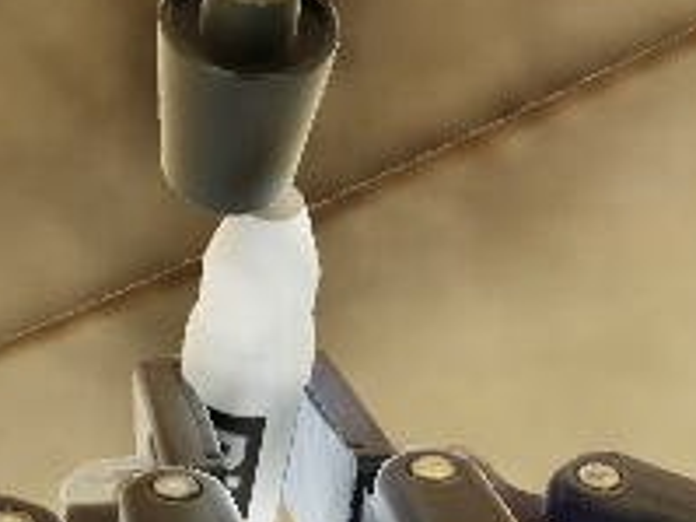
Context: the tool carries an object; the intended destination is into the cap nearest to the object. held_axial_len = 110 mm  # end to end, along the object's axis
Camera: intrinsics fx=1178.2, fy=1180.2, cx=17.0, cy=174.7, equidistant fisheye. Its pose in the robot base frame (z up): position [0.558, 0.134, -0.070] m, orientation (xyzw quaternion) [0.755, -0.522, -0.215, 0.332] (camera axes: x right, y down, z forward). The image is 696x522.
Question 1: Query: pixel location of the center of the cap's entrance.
(227, 166)
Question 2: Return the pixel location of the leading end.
(271, 200)
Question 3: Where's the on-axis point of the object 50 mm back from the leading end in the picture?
(228, 470)
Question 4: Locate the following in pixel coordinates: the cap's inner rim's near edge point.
(218, 213)
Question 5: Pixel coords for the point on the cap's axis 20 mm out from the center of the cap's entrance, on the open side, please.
(210, 273)
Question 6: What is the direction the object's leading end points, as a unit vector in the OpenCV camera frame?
[-0.02, -0.80, -0.60]
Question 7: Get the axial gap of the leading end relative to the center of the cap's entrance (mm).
4.2 mm
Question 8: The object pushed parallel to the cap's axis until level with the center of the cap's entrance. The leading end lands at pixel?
(276, 176)
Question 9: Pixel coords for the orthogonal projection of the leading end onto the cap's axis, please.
(223, 190)
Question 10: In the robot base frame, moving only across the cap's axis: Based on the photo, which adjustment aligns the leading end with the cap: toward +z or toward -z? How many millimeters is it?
-z, 1.8 mm
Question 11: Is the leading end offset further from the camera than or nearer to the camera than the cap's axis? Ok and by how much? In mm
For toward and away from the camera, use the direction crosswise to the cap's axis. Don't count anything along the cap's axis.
Nearer, 0.2 mm
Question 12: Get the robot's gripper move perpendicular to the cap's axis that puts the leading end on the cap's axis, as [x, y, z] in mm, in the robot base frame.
[-2.1, 5.1, -1.8]
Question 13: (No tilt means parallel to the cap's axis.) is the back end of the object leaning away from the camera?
no
